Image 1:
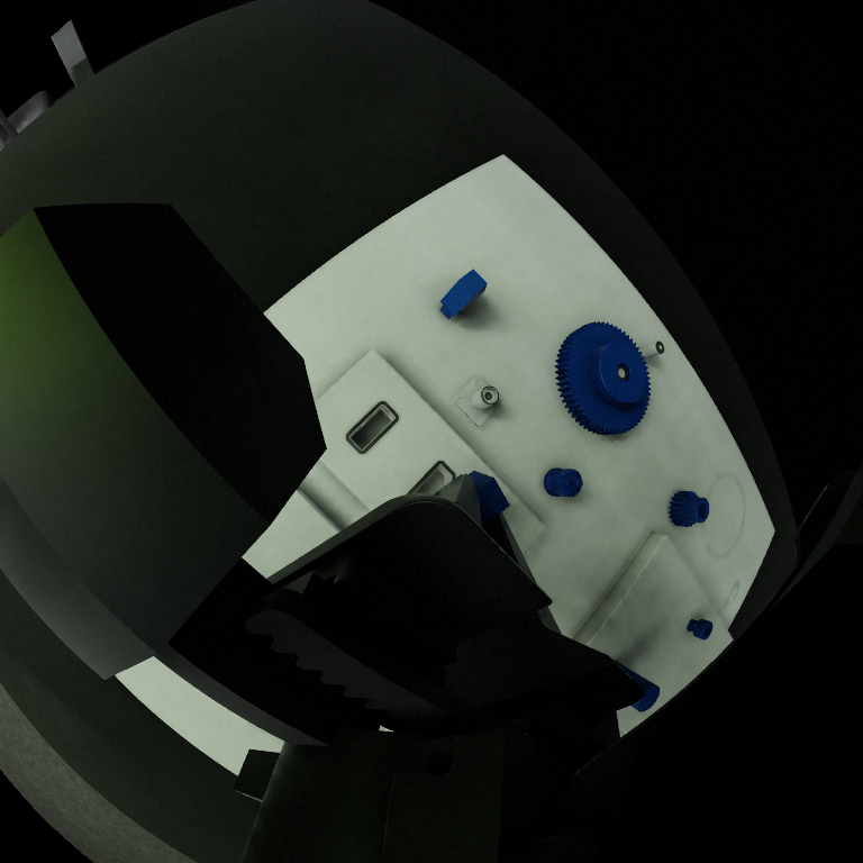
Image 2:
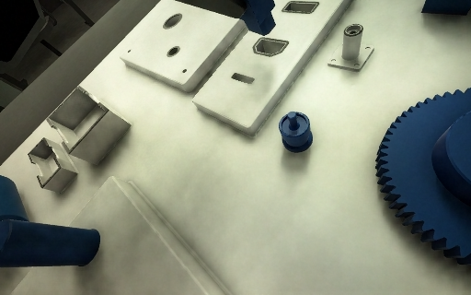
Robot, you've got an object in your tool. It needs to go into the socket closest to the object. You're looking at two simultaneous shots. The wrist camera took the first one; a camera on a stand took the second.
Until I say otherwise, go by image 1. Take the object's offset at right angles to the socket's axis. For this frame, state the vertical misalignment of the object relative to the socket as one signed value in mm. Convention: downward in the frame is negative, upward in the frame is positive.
-1.3 mm

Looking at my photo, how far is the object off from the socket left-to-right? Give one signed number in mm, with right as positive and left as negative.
+2.5 mm

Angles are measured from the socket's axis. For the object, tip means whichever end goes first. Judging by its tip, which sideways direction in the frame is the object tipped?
Left

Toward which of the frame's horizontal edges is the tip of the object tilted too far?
Toward the top edge
